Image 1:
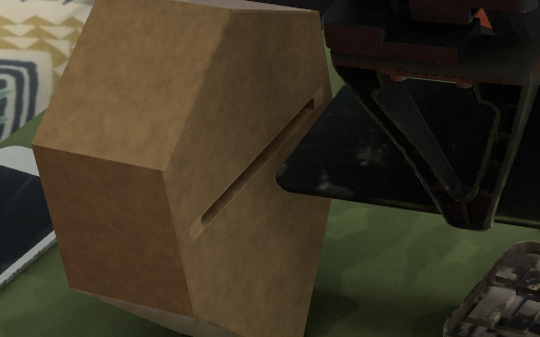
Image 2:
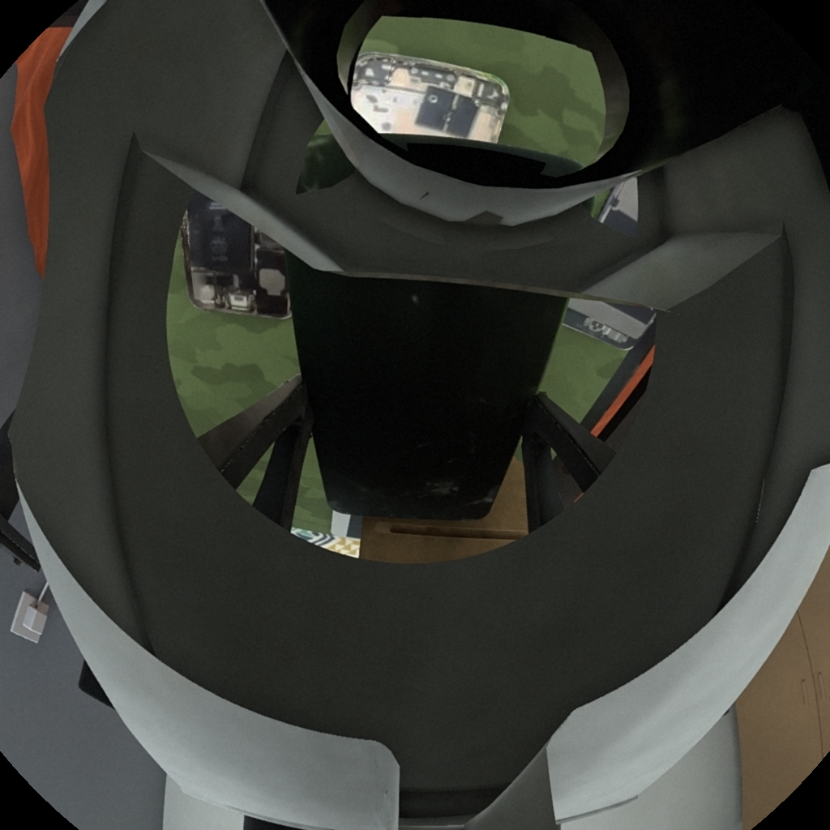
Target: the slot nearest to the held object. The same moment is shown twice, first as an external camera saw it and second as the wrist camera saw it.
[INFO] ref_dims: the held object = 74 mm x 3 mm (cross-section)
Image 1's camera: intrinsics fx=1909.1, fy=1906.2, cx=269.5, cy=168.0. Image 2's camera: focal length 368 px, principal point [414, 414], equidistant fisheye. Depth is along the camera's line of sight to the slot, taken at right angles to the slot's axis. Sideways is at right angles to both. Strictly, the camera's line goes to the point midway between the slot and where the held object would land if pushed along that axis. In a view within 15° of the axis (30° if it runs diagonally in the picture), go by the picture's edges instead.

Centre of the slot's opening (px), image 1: [260, 160]
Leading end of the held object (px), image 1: [312, 128]
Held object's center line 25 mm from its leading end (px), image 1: [378, 136]
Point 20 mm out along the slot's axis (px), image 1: [311, 170]
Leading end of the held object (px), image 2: [407, 516]
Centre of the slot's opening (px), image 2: [469, 533]
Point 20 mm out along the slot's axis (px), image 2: [481, 513]
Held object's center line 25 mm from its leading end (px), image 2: [410, 487]
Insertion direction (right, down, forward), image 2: [-0.15, 0.70, 0.70]
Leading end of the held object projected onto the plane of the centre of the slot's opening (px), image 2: [407, 519]
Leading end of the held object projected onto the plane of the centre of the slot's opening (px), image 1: [305, 126]

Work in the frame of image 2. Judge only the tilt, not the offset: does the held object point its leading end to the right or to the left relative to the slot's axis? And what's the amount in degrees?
5 degrees right
